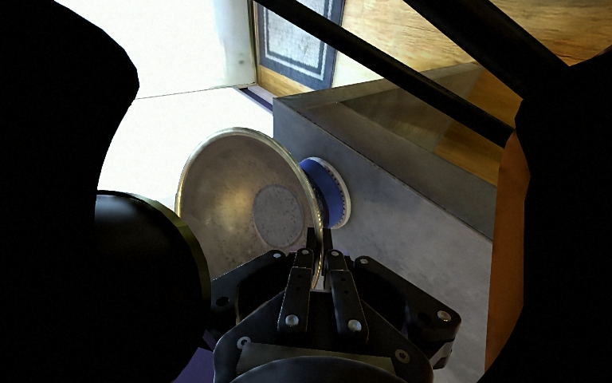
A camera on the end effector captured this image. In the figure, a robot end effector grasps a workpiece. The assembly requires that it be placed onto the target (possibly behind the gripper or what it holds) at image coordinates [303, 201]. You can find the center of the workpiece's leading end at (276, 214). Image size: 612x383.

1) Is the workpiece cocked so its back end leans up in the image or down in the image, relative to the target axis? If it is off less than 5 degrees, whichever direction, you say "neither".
up
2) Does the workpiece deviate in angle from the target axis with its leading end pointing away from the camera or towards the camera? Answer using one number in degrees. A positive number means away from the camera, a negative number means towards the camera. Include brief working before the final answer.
If it were straight, the workpiece would be seen about 69° from end-on
It's seen about 38° from end-on
Its back end leans 69 - 38 = 31° towards the camera, so its leading end points away from the camera
=> 31
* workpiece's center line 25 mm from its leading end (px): (263, 218)
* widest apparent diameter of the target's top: 73 px
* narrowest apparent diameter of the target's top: 36 px
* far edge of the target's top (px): (289, 208)
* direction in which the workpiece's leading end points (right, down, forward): [0.49, -0.08, 0.87]
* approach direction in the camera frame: [0.77, -0.38, 0.52]
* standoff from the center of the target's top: 34.9 mm
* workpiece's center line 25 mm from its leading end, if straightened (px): (259, 223)
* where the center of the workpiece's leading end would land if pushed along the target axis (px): (297, 204)
